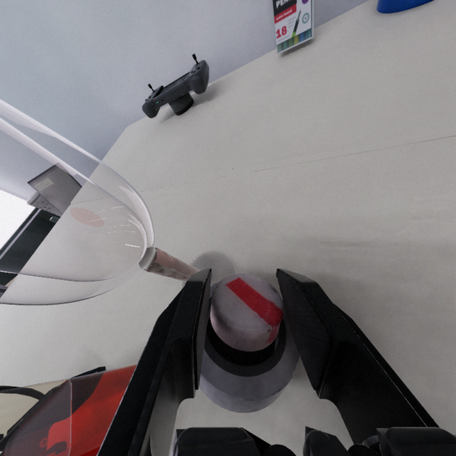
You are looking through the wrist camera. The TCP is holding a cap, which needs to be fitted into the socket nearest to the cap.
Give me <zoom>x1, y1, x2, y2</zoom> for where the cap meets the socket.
<zoom>160, 240, 310, 390</zoom>
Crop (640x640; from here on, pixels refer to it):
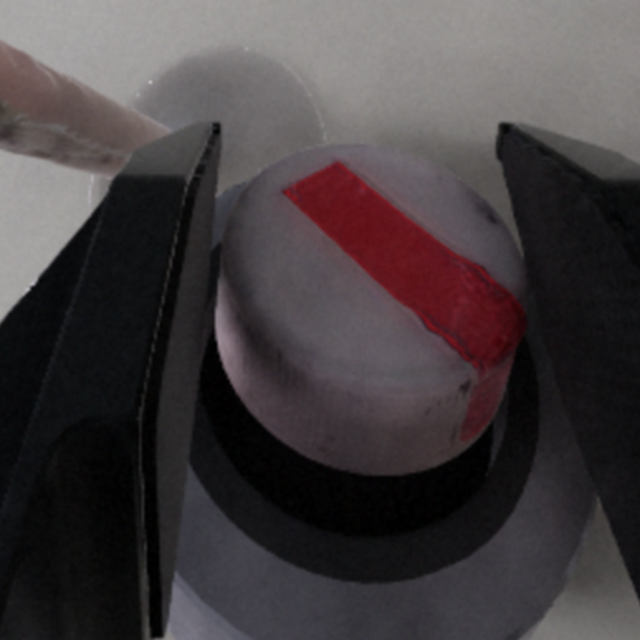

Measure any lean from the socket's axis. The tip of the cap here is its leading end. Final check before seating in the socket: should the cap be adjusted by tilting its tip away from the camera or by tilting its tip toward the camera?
It should be adjusted by tilting its tip 6° away from the camera.

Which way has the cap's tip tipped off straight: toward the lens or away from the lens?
Toward the lens, by 6°.

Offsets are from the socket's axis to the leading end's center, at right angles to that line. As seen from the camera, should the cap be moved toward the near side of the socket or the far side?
near

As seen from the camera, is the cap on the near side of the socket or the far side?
far

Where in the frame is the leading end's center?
(360, 318)

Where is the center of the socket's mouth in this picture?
(352, 348)

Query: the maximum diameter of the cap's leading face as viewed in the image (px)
304 px

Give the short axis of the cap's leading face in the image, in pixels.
253 px

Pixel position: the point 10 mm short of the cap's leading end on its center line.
(369, 265)

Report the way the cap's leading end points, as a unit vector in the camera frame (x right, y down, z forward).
[-0.08, 0.91, 0.41]

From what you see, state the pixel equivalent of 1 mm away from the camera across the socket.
7.1

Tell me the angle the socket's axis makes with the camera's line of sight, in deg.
30°

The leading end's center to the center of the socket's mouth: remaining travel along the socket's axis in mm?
4.6 mm

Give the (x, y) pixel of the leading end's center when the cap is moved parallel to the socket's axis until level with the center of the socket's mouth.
(356, 337)
